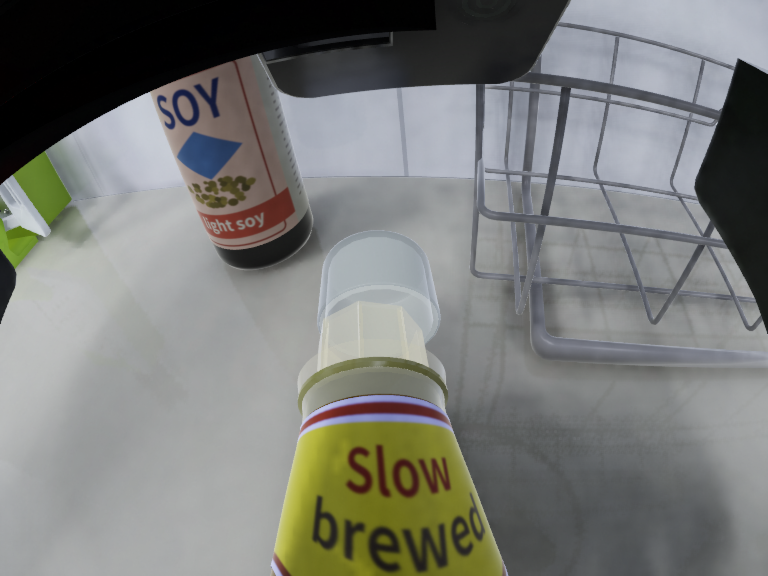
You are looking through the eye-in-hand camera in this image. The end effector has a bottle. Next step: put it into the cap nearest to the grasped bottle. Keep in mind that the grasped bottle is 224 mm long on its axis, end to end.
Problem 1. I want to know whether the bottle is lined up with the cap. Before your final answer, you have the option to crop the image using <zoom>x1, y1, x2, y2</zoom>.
<zoom>140, 156, 560, 576</zoom>
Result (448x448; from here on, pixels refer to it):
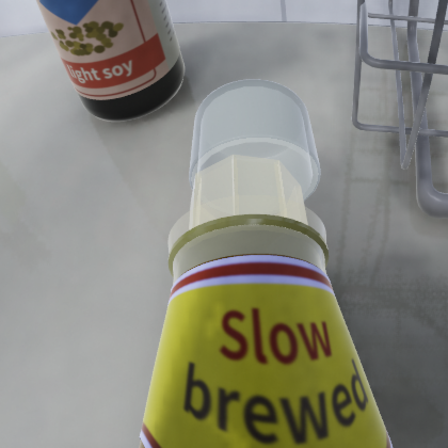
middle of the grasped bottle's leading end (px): (244, 194)
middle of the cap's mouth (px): (255, 181)
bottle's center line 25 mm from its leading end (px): (250, 288)
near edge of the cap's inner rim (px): (254, 141)
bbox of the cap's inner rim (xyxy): [198, 142, 312, 213]
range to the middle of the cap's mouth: 9.8 cm
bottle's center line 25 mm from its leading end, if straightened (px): (248, 293)
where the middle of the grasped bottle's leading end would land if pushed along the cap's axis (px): (244, 182)

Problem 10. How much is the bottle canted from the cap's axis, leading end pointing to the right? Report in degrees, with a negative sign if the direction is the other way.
-1.3

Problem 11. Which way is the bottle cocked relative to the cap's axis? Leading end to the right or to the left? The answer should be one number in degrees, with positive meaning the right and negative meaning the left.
-1.3

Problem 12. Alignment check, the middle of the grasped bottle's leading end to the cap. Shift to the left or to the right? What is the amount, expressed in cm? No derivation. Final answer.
0.26 cm right

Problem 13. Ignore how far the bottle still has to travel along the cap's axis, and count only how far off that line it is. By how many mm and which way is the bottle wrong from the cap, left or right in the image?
2.6 mm left

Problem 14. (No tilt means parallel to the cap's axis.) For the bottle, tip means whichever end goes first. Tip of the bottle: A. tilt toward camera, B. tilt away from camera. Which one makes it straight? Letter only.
A
